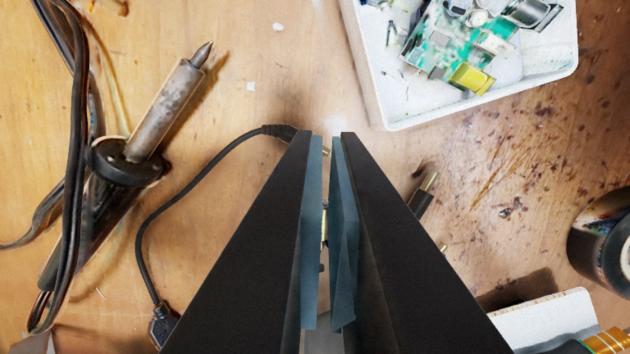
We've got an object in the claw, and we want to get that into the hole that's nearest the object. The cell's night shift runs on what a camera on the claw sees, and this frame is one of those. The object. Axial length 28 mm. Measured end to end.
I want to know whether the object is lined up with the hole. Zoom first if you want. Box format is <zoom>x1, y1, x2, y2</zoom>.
<zoom>240, 150, 370, 280</zoom>
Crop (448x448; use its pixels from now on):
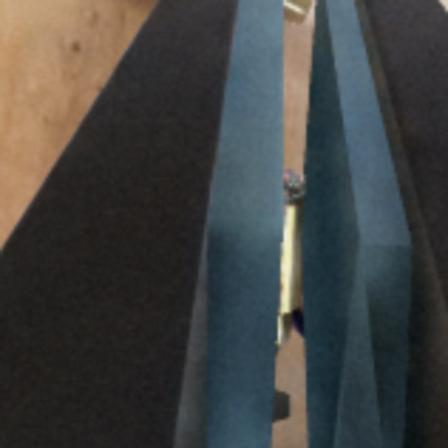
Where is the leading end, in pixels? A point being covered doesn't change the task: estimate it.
[278, 348]
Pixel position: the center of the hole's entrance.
[260, 403]
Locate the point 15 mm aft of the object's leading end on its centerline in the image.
[282, 269]
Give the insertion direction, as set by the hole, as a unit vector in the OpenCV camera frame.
[-0.04, 0.97, 0.22]
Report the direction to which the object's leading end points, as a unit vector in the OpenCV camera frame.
[-0.01, 0.78, 0.63]
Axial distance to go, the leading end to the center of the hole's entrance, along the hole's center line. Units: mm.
3.3 mm
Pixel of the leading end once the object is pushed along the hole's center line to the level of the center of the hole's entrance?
[276, 373]
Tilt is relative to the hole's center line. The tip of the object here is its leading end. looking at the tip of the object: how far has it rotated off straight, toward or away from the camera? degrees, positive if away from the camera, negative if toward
+26°
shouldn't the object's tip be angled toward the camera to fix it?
yes
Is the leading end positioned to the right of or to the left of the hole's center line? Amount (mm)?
1.6 mm right
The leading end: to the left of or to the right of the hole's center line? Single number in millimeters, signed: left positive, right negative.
-1.6
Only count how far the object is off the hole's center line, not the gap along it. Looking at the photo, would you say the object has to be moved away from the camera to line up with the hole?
No
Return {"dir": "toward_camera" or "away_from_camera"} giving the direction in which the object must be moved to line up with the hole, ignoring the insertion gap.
{"dir": "toward_camera"}
